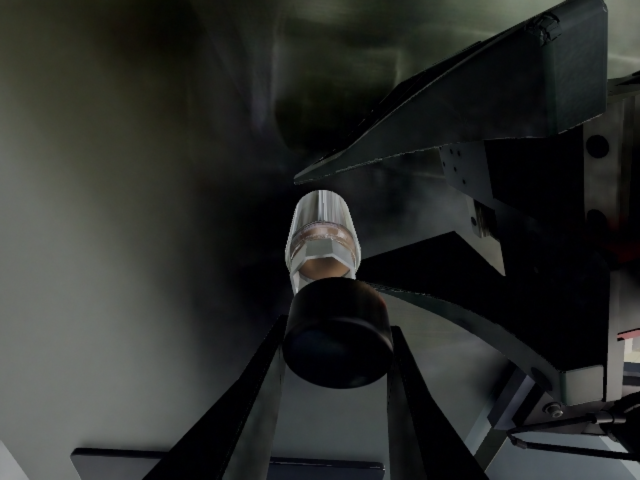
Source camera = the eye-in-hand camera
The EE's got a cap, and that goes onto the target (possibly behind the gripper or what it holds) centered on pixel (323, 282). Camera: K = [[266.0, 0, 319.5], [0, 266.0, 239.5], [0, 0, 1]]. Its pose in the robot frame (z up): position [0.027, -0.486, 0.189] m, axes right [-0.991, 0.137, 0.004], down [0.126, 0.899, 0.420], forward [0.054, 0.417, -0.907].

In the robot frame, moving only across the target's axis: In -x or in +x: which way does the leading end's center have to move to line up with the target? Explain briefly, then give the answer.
Move right ≈ -5.4 mm, along [-1.00, 0.07, 0.00]
Move away from the camera ≈ -0.3 mm, along [0.07, 1.00, 0.00]
x: -5.4 × -1.0 + -0.3 × 0.07 = 5.4 mm
=> +x
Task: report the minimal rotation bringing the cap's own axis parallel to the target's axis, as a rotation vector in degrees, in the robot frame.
[6, -5, 0]
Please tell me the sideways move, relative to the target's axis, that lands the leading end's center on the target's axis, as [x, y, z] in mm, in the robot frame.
[5.3, -0.7, 0.0]
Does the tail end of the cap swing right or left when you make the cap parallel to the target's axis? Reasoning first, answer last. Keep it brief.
Leading end at (338, 314)
10 mm back along its center line: (337, 335)
If it were straight, that would be at (340, 333)
The difference has a component of 2.5 px left
At about 2.87 px/mm, that's 2.5 / 2.87 = 0.9 mm
Its tail end leans asin(0.9 / 10) = 5° that way, so its leading end points right
=> Right
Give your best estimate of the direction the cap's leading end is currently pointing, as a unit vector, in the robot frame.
[-0.09, -0.10, -0.99]
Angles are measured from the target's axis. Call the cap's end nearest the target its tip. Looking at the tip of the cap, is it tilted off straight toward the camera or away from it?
Toward
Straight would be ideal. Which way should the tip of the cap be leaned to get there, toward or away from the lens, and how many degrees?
Away from the lens, 6°
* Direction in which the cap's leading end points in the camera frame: [0.07, -0.52, 0.85]
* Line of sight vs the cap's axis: 47 degrees
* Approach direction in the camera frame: [0.00, -0.42, 0.91]
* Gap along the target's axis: 21.1 mm
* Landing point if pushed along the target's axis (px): (335, 282)
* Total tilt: 8 degrees
